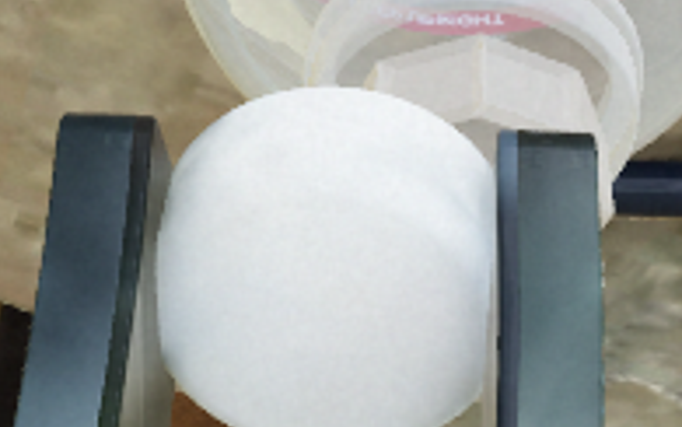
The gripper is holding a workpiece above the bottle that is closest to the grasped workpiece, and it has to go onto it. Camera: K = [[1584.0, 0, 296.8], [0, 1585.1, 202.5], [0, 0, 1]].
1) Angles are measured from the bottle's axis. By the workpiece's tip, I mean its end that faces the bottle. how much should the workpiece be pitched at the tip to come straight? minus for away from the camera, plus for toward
+11°
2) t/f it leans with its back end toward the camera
true
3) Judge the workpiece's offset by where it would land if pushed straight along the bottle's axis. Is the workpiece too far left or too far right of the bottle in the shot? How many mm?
Left, 10.2 mm
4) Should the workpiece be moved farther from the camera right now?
No
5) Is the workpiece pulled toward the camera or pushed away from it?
pushed
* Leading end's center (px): (335,238)
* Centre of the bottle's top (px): (470,206)
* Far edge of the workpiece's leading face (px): (333,373)
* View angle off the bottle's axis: 46 degrees
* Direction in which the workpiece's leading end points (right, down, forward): [0.09, -0.56, 0.82]
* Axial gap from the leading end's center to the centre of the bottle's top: 3.1 mm
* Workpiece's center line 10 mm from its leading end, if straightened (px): (327,340)
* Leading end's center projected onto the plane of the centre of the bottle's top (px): (337,209)
